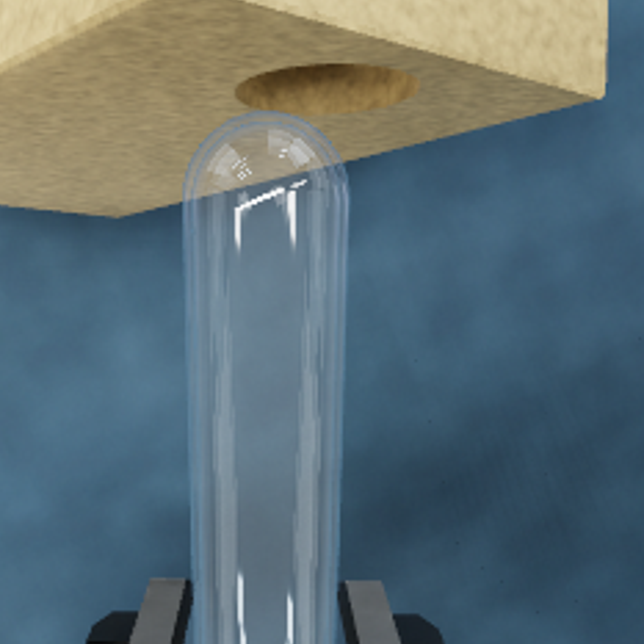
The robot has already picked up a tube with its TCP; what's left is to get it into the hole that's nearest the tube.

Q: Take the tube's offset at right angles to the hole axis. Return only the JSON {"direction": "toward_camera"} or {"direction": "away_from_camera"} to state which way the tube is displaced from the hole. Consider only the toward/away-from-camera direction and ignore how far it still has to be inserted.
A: {"direction": "toward_camera"}

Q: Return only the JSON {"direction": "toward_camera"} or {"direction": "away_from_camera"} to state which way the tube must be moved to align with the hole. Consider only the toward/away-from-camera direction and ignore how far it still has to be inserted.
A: {"direction": "away_from_camera"}

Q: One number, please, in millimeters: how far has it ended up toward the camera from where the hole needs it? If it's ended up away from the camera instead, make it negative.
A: +4 mm

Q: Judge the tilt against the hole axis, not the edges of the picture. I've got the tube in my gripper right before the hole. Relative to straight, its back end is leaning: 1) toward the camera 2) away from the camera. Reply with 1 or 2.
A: 2

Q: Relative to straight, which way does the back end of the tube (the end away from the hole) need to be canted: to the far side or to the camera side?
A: Camera side

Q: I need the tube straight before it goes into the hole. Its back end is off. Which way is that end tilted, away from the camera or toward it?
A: Away from the camera.

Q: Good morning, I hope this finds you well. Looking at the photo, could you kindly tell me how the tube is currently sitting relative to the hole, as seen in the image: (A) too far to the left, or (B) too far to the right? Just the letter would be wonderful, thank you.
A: A
